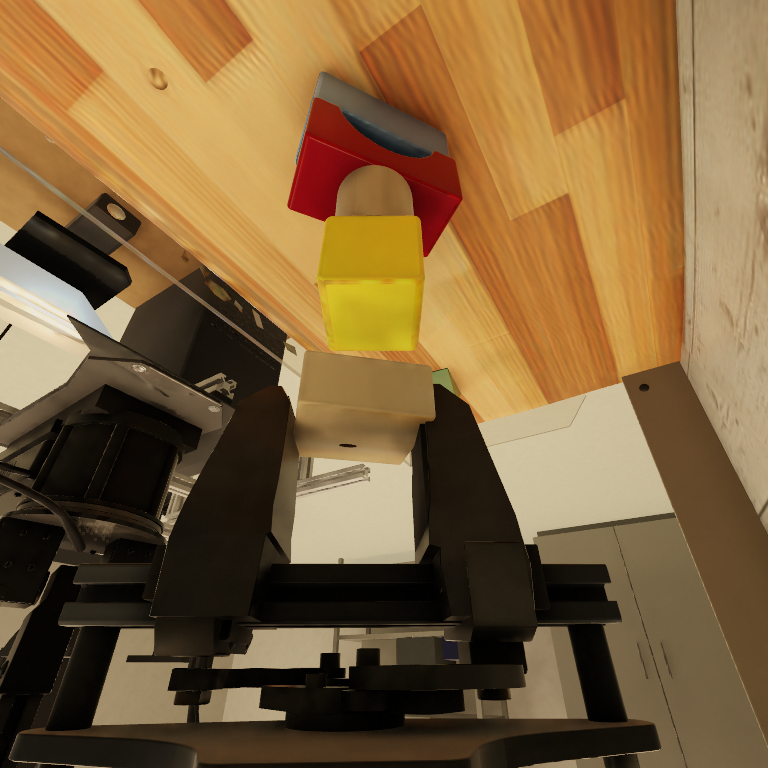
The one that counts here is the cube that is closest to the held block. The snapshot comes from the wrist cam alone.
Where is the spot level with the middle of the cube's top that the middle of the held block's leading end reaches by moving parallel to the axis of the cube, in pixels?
[362, 320]

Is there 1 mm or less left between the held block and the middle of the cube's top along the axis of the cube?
no

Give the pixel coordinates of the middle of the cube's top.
[371, 321]

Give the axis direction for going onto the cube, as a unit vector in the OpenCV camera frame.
[0.01, -0.82, 0.58]

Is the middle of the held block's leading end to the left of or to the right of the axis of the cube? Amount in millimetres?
left, 2.7 mm

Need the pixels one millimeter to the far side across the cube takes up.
2.4

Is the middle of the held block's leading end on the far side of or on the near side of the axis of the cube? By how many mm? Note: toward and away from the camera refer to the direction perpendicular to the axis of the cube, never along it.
near side, 0.2 mm

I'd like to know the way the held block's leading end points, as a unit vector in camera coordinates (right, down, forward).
[-0.01, -0.86, 0.52]

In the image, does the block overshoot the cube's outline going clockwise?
Yes.

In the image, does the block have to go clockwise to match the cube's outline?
No.

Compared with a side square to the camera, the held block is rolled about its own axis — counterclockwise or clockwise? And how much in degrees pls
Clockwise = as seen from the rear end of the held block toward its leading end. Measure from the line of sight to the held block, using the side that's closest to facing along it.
clockwise, 9°

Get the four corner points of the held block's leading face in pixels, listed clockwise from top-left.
[304, 348], [432, 364], [399, 419], [297, 409]

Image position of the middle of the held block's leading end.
[359, 388]

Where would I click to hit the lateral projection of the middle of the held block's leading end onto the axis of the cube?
[369, 389]

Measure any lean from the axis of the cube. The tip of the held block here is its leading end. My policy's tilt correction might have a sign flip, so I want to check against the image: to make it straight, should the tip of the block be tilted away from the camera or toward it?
The tip should be tilted away from the camera.

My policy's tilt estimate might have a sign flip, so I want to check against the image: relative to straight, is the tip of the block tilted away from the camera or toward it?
The tip is tilted toward the camera.

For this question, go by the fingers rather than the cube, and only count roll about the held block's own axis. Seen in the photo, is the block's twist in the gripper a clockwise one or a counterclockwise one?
It's a clockwise twist.

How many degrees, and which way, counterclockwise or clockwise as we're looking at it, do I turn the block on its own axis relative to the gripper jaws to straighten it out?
11 degrees counterclockwise

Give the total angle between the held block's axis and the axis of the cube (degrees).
4°
